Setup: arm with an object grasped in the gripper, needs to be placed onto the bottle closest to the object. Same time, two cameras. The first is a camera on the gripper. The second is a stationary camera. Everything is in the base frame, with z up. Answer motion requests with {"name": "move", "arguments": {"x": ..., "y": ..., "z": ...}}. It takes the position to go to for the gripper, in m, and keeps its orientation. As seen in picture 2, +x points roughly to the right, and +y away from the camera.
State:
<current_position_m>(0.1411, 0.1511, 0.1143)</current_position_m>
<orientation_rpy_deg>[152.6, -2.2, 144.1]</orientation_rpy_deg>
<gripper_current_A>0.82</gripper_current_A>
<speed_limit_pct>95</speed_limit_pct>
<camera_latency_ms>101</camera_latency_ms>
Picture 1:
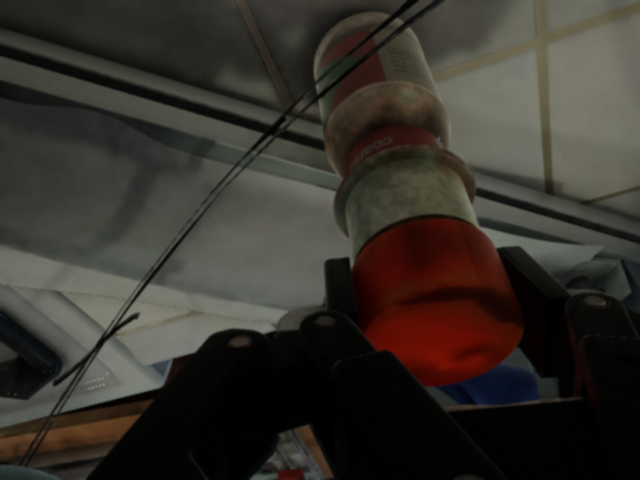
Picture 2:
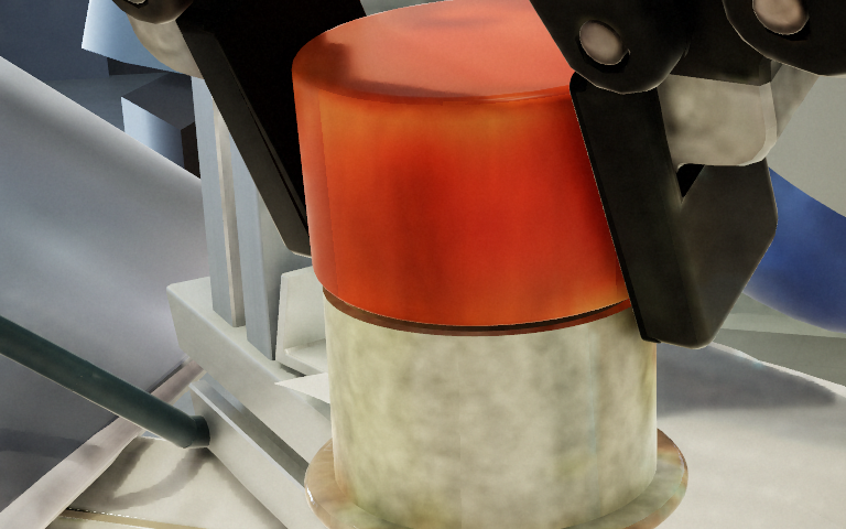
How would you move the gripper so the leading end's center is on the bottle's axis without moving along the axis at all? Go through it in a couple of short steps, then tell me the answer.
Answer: Now at (0.1411, 0.1511, 0.1143)
Move by (-0.0013, -0.0033, 0.0000)
x: 0.1411 - 0.0013 = 0.1398
y: 0.1511 - 0.0033 = 0.1478
z: 0.1143 + 0.0000 = 0.1143
Final answer: {"name": "move", "arguments": {"x": 0.1398, "y": 0.1478, "z": 0.1143}}

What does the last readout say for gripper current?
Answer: 0.82 A
